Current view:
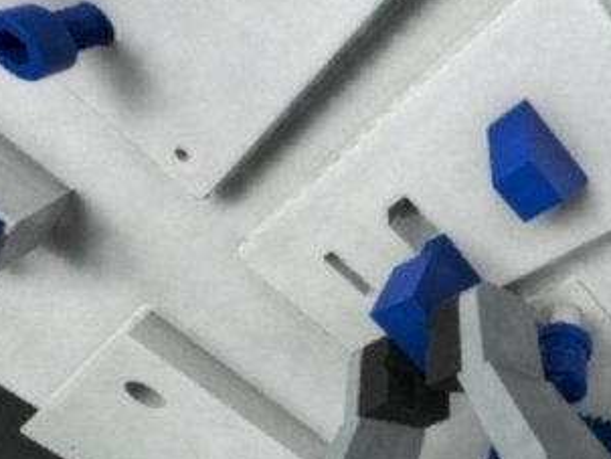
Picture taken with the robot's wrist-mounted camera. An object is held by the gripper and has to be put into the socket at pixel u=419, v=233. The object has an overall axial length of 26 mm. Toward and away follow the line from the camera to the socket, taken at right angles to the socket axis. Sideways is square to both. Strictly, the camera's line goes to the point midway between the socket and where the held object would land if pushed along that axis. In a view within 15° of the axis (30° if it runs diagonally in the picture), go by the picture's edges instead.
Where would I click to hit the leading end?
(451, 263)
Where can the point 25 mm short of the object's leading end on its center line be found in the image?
(422, 336)
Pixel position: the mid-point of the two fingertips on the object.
(436, 319)
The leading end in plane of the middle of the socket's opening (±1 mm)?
yes
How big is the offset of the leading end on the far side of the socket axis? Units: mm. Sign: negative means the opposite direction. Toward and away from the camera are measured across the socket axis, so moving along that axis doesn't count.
+3.8
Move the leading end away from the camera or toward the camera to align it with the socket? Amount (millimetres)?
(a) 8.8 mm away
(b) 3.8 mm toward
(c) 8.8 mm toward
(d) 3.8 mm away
b
